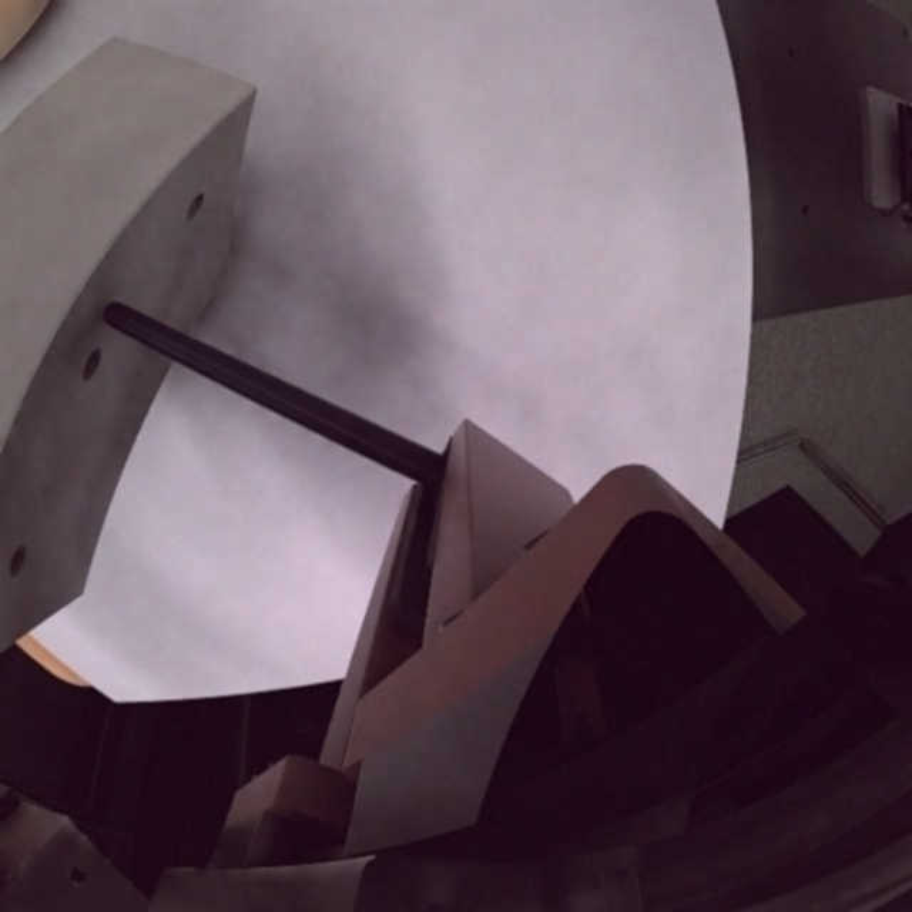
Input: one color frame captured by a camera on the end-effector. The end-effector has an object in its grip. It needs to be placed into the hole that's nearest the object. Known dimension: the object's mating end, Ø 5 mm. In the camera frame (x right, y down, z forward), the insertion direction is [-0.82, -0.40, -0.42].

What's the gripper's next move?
Swing the object's rear end 4° to the near side, pivoting on its leading end. Shift the object 0.0090 m toward the bottom of the picture and 0.0062 m to the far side. Then slide it straight in.
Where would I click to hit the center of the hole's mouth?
(92, 364)
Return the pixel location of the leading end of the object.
(105, 309)
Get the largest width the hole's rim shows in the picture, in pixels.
36
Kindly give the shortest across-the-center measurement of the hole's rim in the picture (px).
12
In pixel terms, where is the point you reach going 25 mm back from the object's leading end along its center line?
(233, 373)
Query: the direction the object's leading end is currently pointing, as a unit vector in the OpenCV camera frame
[-0.79, -0.40, -0.47]
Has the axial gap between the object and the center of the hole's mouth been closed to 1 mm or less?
Yes
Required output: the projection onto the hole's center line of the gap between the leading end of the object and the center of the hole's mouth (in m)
0.0003
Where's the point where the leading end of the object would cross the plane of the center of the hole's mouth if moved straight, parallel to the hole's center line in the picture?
(103, 308)
